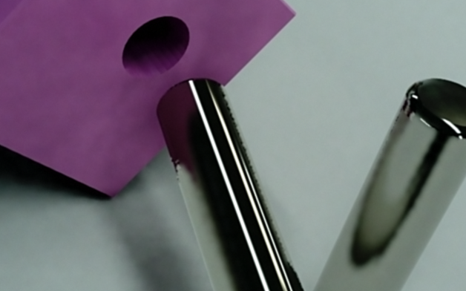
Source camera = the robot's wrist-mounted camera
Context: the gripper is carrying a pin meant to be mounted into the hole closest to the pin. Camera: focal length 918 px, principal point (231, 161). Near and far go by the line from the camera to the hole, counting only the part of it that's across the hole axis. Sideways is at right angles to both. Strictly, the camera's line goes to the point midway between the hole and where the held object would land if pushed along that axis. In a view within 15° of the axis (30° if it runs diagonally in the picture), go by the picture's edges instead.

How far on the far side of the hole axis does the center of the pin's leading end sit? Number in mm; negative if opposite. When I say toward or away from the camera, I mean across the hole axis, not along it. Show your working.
Leading end at (190, 99), hole at (156, 47)
Gap along the axis ≈ 11.0 mm
Pushed straight in, it lands at (158, 58)
Its miss has a component of 9.4 px away from the camera
Scale that way ≈ 4.12 px/mm
Offset = 9.4 / 4.12 = 2.3 mm
Final answer: 2.3
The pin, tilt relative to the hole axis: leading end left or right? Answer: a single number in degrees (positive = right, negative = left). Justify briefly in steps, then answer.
Leading end at (190, 99)
30 mm back along its center line: (246, 257)
If it were straight, that would be at (293, 230)
The difference has a component of 53.0 px left
At about 7.1 px/mm, that's 53.0 / 7.1 = 7.5 mm
Its tail end leans asin(7.5 / 30) = 14° that way, so its leading end points right
Final answer: 14
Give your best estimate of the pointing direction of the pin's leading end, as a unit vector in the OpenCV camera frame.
[-0.29, -0.78, 0.56]
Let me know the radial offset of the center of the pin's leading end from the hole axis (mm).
2.4 mm
